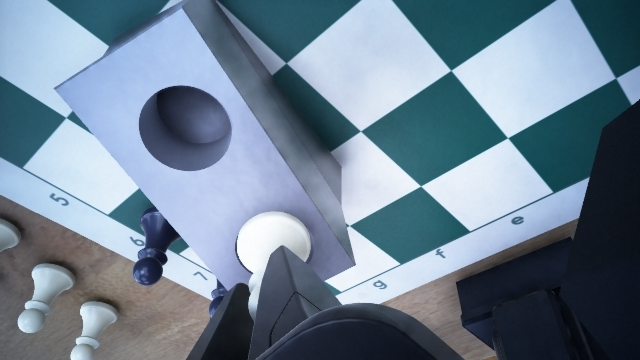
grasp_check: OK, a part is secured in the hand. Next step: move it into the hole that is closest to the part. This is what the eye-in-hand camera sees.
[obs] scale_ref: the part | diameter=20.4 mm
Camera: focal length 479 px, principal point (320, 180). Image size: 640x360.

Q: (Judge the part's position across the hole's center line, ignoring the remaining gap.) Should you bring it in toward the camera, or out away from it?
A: Out away from it
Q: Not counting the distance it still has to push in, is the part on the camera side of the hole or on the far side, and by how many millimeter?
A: On the camera side, 2.4 mm.
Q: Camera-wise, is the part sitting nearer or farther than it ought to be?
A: nearer
